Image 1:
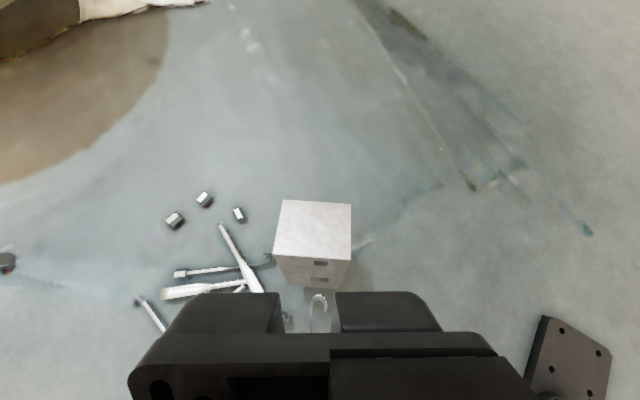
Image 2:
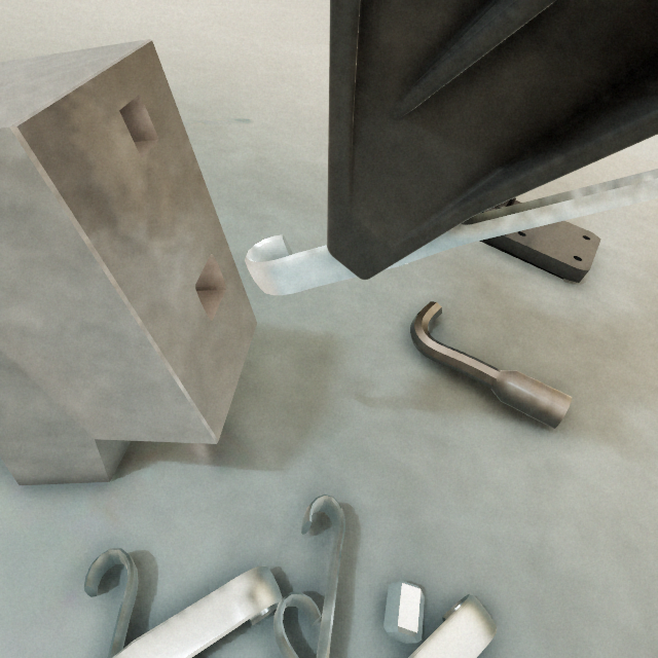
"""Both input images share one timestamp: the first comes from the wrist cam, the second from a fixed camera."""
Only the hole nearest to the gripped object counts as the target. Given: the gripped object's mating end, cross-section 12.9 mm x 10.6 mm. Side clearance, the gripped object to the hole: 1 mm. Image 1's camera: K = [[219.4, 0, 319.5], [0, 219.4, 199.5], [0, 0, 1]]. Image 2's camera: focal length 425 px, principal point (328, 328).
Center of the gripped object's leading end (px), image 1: (318, 295)
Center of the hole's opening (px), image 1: (319, 279)
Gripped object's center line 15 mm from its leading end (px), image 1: (318, 318)
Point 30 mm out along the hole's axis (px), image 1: (316, 323)
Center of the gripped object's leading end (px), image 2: (252, 271)
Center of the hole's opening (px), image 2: (211, 287)
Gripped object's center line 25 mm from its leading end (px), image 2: (346, 248)
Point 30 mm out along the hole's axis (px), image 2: (321, 283)
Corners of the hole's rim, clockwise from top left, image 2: (212, 251), (227, 287), (211, 323), (193, 287)
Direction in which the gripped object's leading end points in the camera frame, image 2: [-0.95, 0.19, 0.25]
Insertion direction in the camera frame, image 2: [-0.98, 0.01, 0.18]
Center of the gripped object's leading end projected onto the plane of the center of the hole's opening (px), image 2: (205, 273)
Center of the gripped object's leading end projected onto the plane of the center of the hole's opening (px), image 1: (319, 278)
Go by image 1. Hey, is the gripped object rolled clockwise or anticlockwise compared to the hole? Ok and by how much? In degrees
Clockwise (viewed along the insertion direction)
1 degree clockwise
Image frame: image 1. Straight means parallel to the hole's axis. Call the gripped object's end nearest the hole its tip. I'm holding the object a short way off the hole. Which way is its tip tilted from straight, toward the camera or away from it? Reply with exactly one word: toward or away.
away
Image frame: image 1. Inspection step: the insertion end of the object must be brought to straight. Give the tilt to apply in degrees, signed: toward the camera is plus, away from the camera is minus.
10°
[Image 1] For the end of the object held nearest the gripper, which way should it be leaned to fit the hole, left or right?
left
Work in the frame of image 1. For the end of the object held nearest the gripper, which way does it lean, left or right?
right
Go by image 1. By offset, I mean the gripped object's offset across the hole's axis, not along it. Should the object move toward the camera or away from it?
away
